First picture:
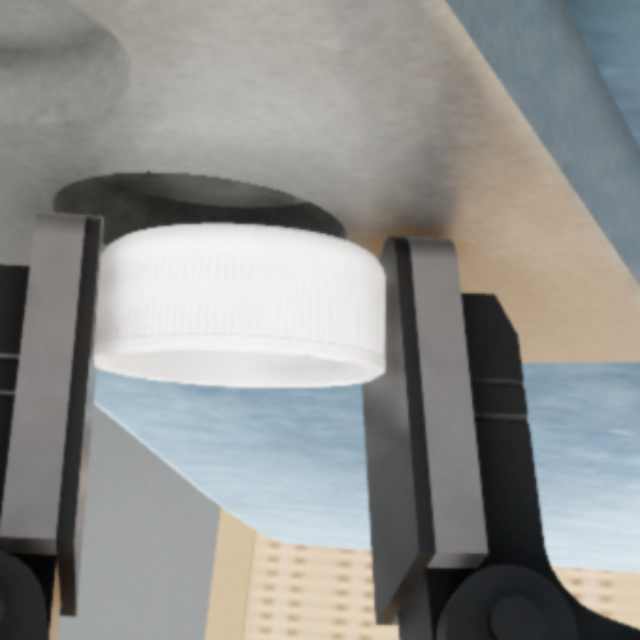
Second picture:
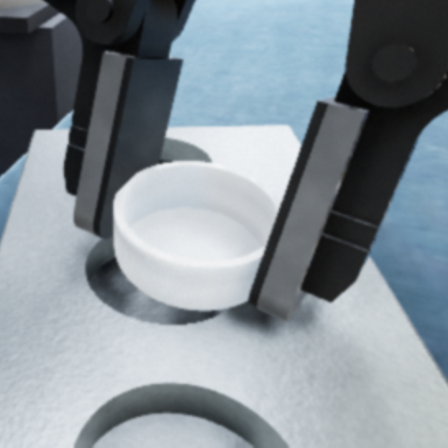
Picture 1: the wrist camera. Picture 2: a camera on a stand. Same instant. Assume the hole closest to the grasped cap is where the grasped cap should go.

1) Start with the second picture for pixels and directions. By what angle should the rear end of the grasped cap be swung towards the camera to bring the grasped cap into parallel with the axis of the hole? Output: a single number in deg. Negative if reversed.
-5
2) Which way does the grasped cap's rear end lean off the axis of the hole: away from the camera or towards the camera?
towards
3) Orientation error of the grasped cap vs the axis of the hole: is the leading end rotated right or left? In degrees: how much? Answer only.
left, 2°
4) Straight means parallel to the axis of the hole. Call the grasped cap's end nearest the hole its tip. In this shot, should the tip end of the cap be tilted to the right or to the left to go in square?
It should be tilted to the right.
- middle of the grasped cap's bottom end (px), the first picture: (243, 251)
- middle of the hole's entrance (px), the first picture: (200, 224)
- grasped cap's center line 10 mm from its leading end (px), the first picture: (239, 341)
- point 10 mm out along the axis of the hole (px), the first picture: (190, 310)
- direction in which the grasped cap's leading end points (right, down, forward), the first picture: [0.03, -0.99, 0.17]
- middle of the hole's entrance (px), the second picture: (163, 267)
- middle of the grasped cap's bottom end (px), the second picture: (191, 257)
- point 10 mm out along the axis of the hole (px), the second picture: (165, 229)
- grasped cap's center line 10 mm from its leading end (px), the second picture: (196, 220)
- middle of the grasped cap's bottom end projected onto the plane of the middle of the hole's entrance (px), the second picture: (190, 269)
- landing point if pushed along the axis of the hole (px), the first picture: (246, 223)
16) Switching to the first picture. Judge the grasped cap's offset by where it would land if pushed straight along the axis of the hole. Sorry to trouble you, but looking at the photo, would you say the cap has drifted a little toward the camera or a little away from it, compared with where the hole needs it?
toward
